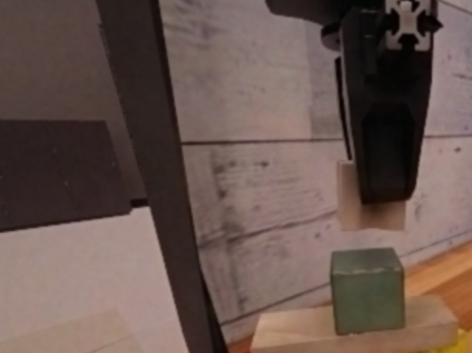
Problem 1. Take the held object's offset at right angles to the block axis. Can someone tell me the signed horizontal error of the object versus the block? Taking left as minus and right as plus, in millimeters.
+3 mm
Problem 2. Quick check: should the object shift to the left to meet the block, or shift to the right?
It should shift to the left.
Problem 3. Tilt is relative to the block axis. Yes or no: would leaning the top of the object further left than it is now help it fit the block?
yes
